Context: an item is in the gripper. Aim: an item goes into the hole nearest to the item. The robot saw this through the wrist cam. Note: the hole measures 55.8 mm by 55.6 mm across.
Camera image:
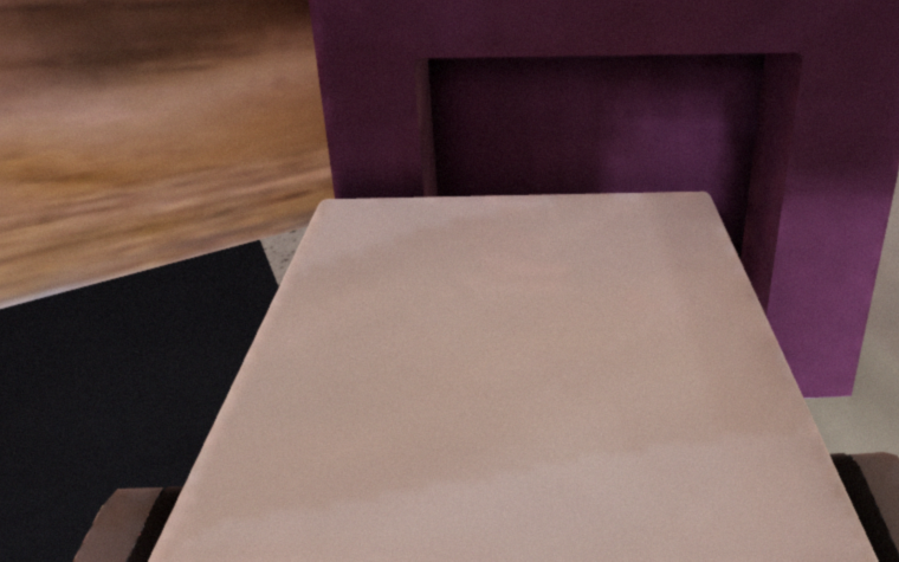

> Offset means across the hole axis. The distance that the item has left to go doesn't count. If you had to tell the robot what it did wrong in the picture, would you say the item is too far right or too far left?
I'd say it's too far left.
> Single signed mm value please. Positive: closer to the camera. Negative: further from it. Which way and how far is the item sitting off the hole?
-13
